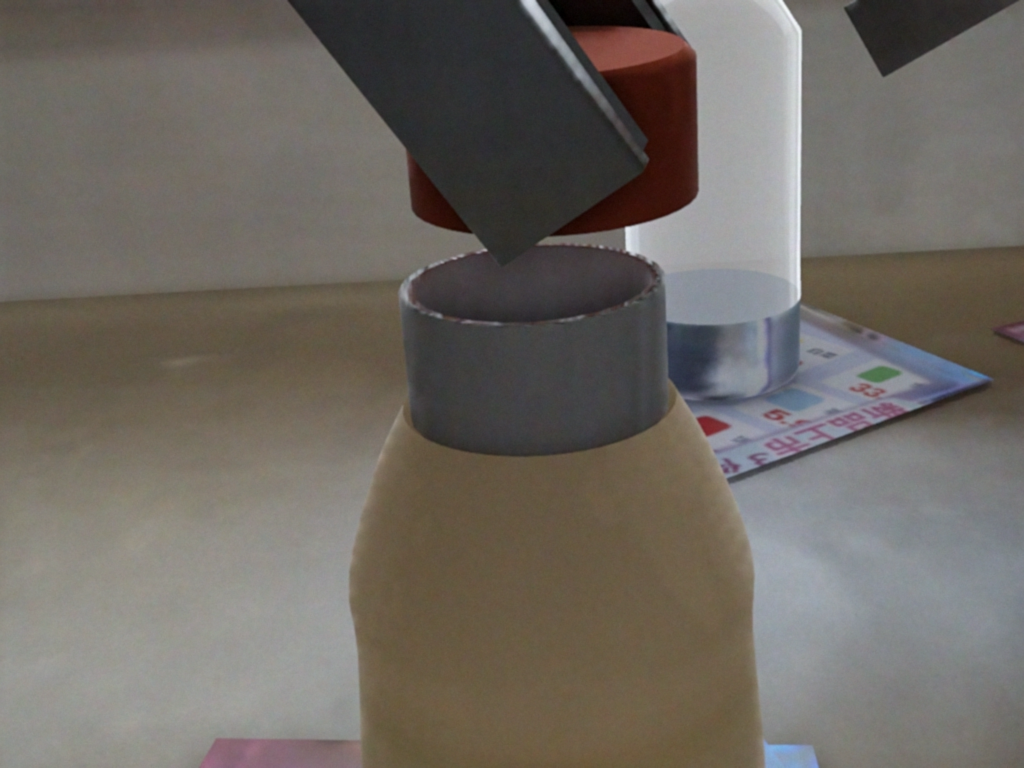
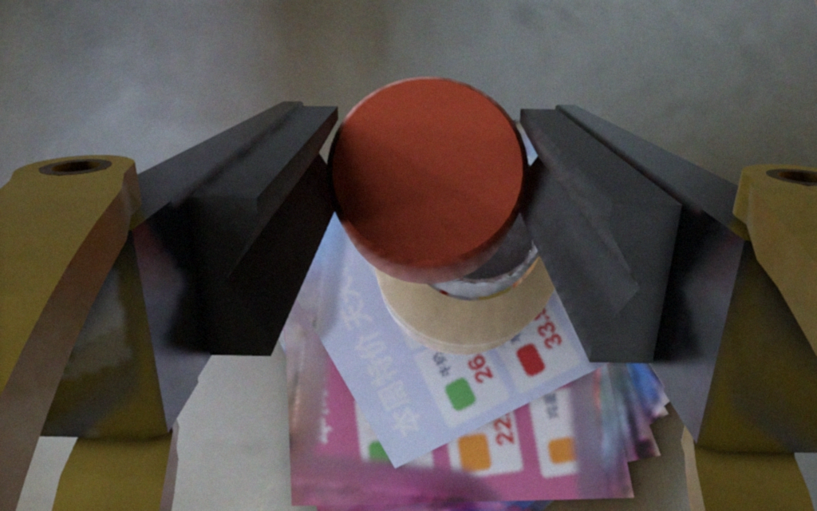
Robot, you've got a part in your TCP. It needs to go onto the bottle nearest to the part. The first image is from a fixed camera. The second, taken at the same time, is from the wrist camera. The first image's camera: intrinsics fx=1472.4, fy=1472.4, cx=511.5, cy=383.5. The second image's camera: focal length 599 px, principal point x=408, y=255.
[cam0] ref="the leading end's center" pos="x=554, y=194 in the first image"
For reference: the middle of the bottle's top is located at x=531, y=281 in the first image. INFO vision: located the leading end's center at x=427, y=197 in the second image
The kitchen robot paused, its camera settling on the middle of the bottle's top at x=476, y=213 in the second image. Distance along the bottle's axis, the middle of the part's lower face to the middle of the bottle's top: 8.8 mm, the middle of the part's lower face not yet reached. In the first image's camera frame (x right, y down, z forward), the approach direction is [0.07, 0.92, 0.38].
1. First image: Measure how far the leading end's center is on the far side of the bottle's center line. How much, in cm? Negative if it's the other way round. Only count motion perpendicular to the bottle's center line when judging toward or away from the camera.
+1.13
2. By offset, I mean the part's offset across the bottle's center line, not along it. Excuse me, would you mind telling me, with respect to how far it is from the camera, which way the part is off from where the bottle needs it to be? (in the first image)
Too far from the camera
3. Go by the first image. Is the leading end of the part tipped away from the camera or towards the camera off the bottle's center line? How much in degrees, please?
0°
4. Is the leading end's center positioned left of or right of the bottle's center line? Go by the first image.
Right
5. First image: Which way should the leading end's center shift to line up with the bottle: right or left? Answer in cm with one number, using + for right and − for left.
-0.39
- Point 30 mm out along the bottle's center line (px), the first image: x=516, y=57
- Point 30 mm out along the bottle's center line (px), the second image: x=488, y=173
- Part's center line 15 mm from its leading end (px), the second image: x=427, y=175
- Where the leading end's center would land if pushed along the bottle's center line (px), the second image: x=427, y=207
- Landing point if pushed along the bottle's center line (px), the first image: x=557, y=254
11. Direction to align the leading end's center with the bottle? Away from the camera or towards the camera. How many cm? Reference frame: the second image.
0.01 cm towards
